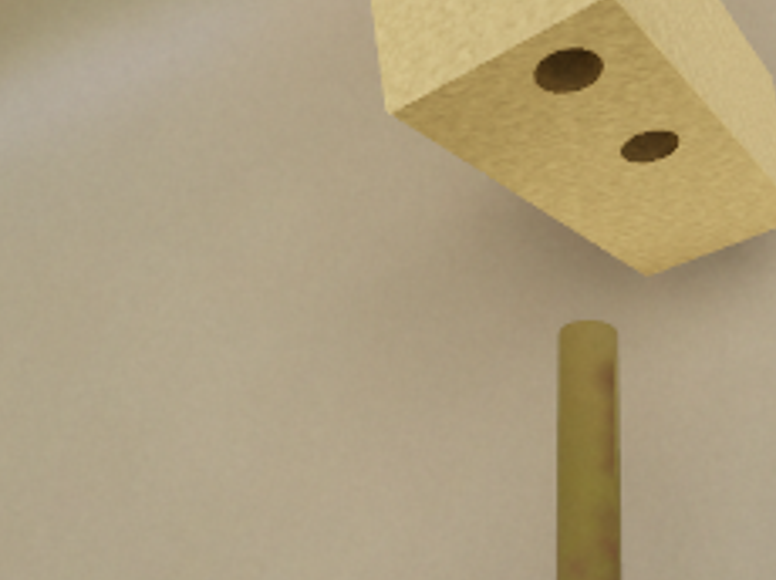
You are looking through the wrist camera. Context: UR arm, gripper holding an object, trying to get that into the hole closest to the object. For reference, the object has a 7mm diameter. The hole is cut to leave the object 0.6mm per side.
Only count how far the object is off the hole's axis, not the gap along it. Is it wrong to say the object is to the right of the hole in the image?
Yes

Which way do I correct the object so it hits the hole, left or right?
right

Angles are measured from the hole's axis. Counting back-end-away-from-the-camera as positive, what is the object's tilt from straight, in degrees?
-5.9 degrees

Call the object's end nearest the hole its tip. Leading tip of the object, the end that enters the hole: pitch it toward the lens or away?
Toward the lens

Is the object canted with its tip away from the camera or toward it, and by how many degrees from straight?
Tip away from the camera, 5.9°

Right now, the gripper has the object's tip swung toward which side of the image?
Right

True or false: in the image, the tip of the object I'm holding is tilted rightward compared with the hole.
True

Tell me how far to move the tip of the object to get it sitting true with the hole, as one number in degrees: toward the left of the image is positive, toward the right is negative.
9.0°

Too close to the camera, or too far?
Too far.
